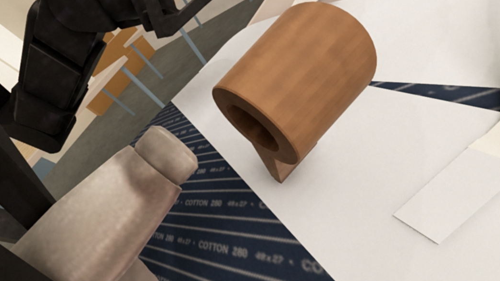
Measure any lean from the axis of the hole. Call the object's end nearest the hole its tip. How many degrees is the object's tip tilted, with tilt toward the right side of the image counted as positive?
-2°
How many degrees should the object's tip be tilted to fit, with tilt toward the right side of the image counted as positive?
2°
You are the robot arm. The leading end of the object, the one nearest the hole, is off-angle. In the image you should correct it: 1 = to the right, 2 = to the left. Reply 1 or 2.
1
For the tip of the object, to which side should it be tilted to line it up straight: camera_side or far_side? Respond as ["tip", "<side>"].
["tip", "camera_side"]
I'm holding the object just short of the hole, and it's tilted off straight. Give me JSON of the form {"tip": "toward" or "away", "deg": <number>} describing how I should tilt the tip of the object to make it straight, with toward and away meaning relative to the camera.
{"tip": "toward", "deg": 10}
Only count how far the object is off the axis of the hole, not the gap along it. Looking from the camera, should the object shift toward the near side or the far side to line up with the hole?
Far side
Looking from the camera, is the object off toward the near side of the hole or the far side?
Near side
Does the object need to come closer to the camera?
No.
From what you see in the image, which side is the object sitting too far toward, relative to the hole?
The left
